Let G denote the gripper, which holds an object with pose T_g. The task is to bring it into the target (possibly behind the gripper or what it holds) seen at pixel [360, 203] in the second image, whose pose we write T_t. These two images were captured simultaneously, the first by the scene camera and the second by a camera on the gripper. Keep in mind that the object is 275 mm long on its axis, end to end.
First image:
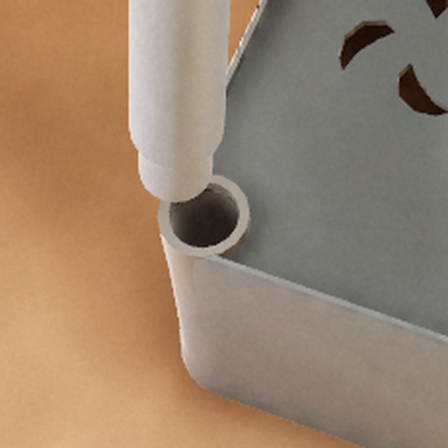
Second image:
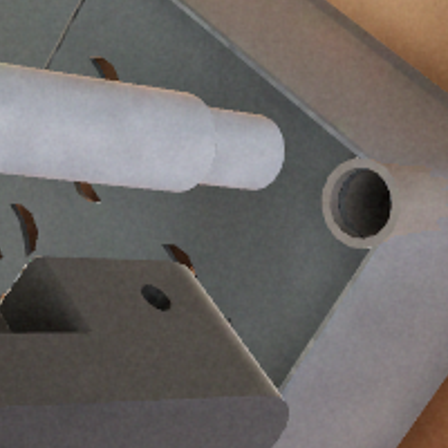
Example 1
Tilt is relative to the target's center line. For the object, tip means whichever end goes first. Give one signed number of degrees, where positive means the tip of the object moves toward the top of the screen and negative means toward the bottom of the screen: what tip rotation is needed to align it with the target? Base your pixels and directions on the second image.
4

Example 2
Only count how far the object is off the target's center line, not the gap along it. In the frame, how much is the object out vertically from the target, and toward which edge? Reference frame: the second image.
9 mm, toward the top edge

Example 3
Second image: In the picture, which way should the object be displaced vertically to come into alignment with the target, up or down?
Down

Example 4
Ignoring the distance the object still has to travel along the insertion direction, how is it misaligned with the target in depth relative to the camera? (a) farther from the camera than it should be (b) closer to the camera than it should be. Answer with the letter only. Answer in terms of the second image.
b

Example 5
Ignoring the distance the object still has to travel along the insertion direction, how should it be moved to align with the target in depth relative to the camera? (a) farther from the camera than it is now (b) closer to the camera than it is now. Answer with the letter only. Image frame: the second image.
a

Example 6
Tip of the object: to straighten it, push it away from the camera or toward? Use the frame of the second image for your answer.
Away

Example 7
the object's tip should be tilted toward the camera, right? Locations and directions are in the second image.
no
